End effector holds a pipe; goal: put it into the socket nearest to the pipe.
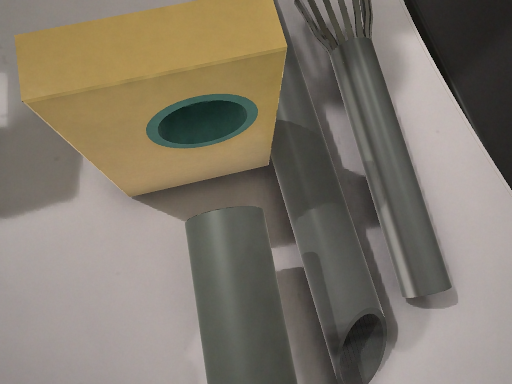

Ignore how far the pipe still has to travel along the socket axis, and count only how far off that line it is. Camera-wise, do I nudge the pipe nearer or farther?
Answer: nearer
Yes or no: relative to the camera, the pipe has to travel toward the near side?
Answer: Yes
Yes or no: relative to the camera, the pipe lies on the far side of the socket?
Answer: Yes
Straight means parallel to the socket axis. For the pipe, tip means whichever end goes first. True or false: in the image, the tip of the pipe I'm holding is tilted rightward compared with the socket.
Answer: True
